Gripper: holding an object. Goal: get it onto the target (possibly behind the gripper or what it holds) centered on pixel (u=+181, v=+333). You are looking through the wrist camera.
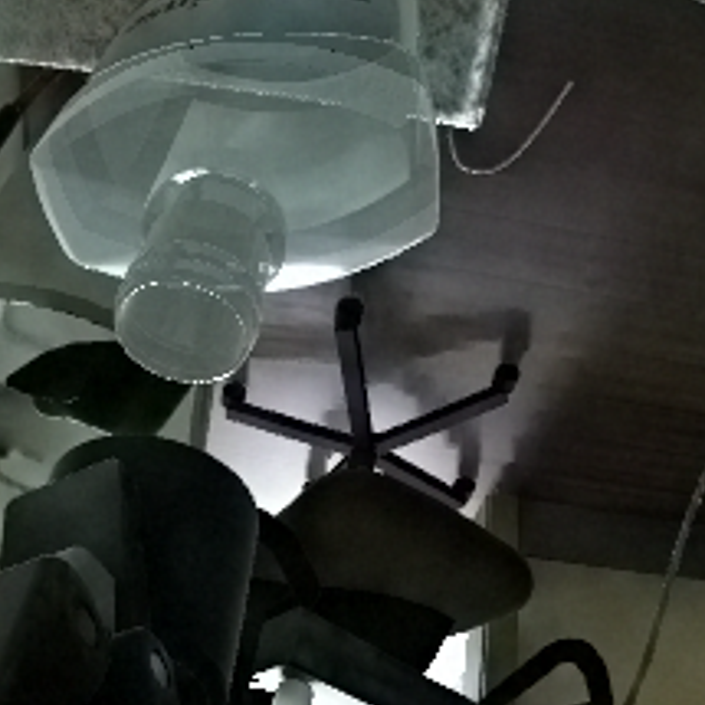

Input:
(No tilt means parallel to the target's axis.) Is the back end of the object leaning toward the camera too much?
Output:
Yes
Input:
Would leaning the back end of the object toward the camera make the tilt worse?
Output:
Yes
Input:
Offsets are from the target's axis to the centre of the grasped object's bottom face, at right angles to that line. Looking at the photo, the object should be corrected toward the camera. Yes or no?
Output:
No
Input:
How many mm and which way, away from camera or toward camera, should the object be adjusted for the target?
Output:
9.3 mm away from the camera.
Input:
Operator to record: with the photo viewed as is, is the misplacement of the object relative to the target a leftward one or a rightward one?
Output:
Rightward
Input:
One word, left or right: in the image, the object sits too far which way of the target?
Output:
right
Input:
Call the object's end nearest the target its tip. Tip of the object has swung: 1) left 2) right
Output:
1
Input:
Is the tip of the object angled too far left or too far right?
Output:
Too far left
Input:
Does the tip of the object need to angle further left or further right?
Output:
Further right
